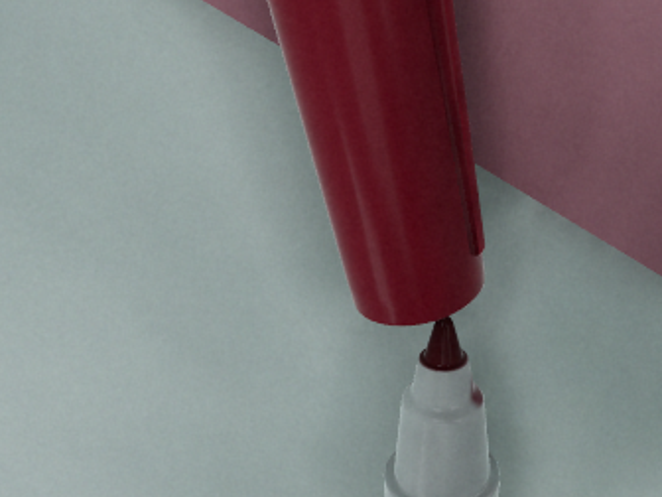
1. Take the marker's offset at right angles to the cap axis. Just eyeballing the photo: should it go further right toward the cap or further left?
It should go further left.
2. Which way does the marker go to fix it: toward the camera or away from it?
Away from the camera, 3.3 mm.
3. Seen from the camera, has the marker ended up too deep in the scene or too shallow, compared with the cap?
Too shallow
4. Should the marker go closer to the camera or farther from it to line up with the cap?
Farther
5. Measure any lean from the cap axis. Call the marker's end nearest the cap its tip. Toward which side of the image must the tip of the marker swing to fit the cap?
Left
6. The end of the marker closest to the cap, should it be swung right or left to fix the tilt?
It should be swung left.
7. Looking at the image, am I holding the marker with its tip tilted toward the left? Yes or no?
No
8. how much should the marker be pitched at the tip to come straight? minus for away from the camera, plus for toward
+3°
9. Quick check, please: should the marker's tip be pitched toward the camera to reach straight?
Yes
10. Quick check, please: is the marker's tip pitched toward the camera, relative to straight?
No
